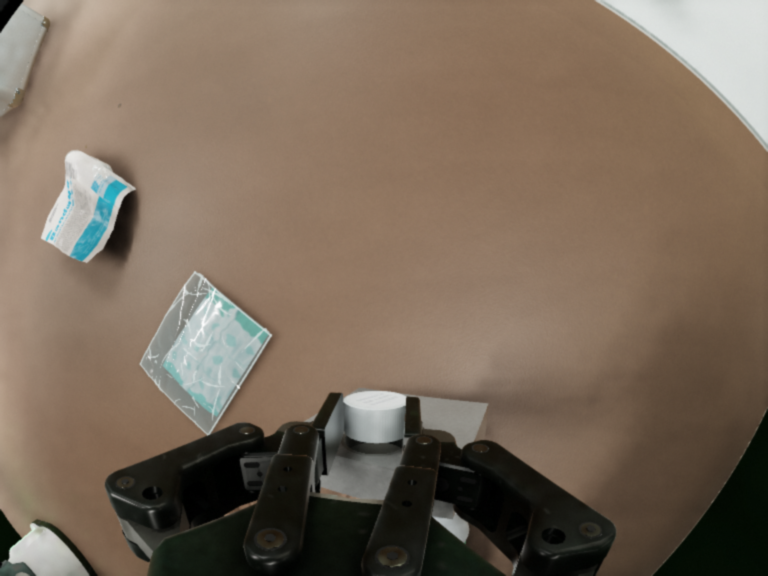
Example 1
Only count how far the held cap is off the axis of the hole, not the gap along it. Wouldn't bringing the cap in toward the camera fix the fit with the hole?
No
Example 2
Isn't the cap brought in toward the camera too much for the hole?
Yes
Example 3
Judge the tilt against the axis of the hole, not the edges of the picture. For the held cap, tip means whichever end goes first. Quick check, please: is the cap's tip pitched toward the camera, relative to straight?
Yes
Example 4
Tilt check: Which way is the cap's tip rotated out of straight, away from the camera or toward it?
The tip is rotated 4.4° toward the camera.
